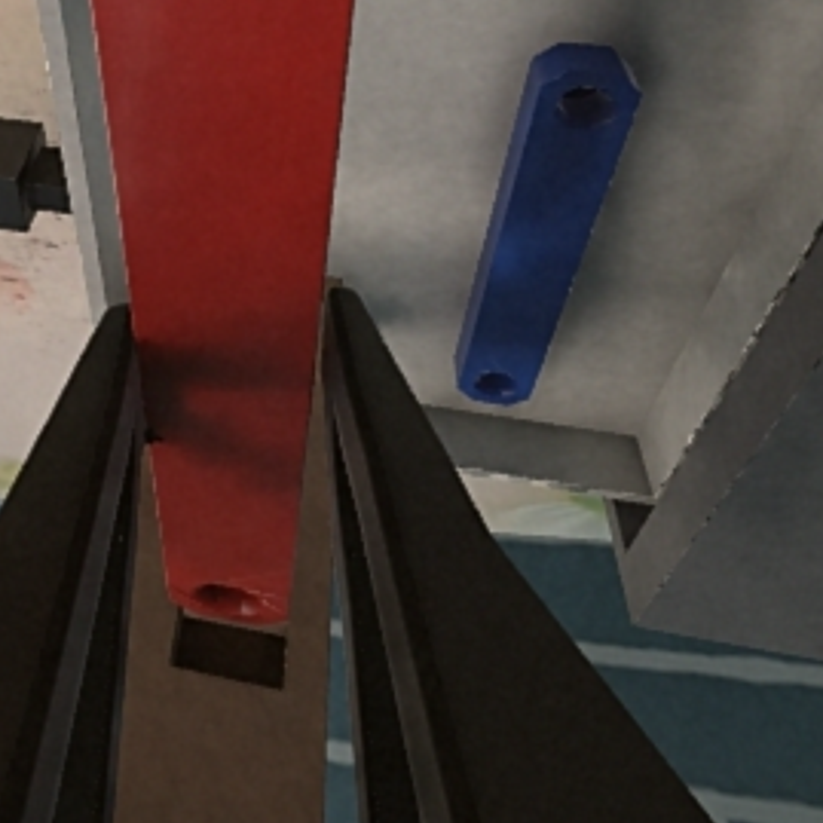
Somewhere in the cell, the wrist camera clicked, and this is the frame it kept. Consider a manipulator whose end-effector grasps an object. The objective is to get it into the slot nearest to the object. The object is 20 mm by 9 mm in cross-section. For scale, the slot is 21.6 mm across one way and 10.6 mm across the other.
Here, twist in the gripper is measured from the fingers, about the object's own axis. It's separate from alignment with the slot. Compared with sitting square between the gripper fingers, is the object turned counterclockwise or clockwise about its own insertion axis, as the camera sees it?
Clockwise
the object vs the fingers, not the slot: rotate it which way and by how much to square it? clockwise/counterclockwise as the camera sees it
counterclockwise, 9°
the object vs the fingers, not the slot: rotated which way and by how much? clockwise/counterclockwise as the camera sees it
clockwise, 9°
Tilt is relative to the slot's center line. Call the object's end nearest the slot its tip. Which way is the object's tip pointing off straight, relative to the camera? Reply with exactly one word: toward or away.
away
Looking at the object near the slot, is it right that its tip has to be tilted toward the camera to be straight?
Yes
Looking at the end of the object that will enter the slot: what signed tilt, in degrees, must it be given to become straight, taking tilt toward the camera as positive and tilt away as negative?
2°
